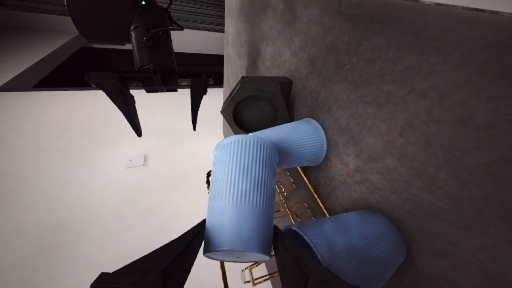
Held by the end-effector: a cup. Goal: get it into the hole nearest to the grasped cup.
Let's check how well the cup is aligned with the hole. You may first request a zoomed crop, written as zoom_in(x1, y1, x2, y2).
zoom_in(150, 30, 390, 270)
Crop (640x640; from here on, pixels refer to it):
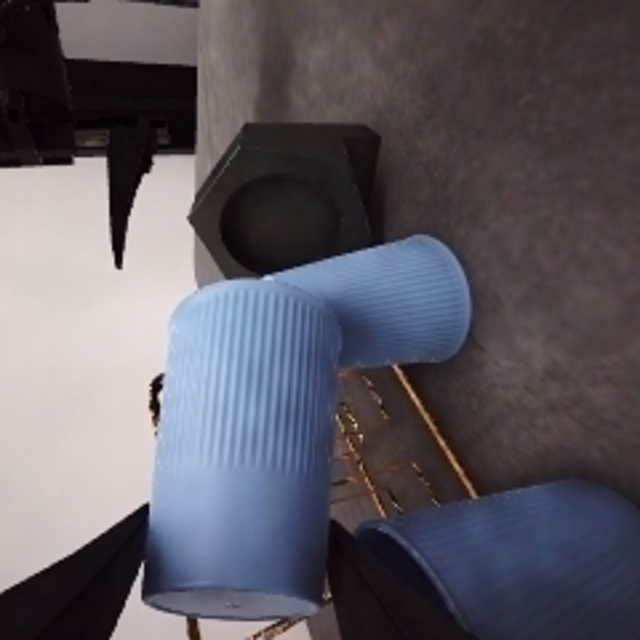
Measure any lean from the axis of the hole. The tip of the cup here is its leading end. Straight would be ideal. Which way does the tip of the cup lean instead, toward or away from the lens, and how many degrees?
Toward the lens, 2°
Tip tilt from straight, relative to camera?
2° toward the camera.
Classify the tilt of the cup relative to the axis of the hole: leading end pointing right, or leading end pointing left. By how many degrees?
left, 1 degree
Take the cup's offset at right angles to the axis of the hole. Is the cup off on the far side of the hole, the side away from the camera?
No
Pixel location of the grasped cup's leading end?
(255, 340)
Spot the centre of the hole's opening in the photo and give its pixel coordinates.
(281, 231)
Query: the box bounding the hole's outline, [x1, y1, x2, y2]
[219, 173, 342, 278]
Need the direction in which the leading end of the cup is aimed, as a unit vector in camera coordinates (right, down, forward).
[0.02, -0.71, 0.70]
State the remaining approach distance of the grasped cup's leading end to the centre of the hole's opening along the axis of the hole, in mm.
Unclear at this size: roughly 106 to 137 mm. A closer look would settle it.
